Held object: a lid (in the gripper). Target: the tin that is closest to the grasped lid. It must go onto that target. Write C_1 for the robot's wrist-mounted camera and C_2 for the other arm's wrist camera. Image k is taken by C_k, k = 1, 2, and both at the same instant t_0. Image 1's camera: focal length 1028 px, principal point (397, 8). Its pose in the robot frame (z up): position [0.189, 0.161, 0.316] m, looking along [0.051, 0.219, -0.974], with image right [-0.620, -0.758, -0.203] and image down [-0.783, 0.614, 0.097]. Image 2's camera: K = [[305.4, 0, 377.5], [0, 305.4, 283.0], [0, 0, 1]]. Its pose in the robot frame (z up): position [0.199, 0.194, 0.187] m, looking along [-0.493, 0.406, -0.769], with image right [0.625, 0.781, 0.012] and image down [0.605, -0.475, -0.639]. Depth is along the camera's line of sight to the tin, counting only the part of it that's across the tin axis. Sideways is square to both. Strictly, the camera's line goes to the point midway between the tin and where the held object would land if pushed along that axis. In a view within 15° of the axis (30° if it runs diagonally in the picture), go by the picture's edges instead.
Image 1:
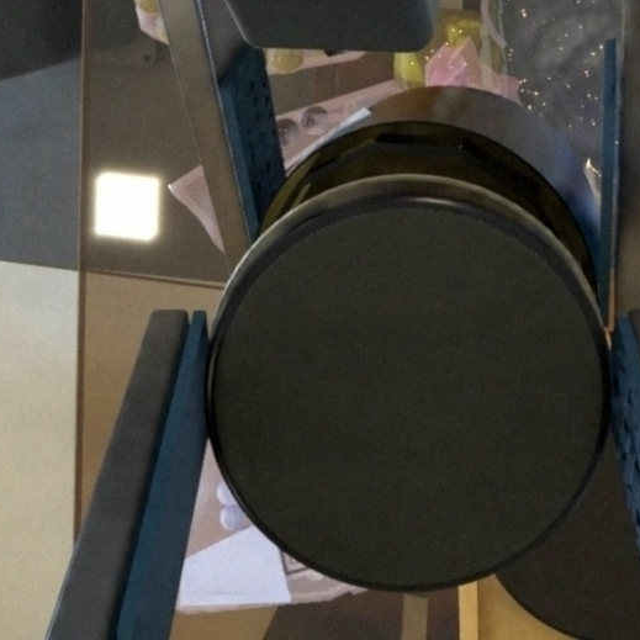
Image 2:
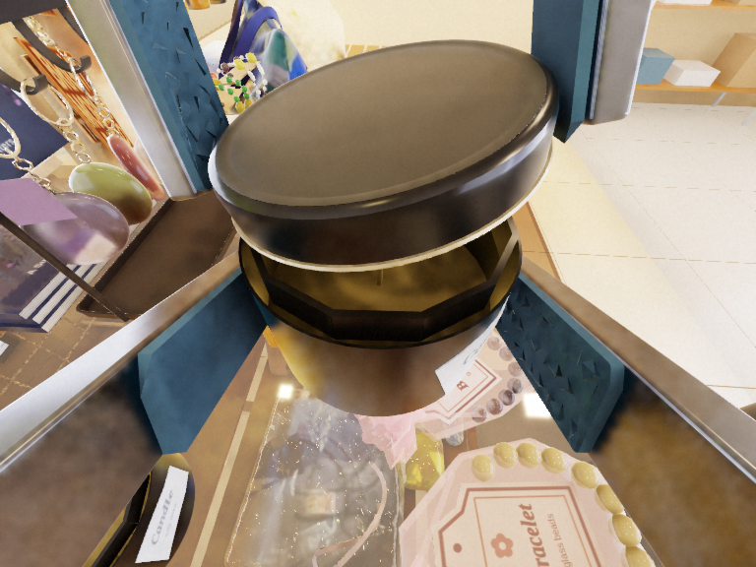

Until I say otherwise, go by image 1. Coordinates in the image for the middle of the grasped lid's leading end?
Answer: (407, 371)

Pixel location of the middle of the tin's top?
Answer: (413, 304)

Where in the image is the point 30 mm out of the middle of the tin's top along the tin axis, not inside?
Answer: (375, 381)

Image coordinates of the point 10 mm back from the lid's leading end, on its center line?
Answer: (409, 397)

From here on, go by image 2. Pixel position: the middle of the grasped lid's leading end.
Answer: (378, 153)

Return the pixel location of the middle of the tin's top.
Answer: (380, 209)

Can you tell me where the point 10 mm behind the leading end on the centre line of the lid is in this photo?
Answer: (368, 104)

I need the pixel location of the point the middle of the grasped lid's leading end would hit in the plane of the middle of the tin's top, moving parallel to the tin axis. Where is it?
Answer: (378, 188)

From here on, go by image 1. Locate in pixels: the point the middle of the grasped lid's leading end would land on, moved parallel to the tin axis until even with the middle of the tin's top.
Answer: (417, 349)

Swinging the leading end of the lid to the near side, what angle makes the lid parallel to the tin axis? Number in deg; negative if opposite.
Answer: 7

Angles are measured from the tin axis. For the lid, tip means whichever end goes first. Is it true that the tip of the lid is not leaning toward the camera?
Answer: Yes

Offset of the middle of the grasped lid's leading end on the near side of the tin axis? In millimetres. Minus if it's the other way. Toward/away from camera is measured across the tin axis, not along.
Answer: -7

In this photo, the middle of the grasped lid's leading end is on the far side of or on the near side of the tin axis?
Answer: Far side

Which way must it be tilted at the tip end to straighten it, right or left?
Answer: right

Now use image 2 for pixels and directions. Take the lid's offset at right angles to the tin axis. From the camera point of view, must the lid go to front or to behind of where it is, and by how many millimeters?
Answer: To front, 8 mm

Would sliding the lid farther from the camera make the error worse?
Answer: Yes
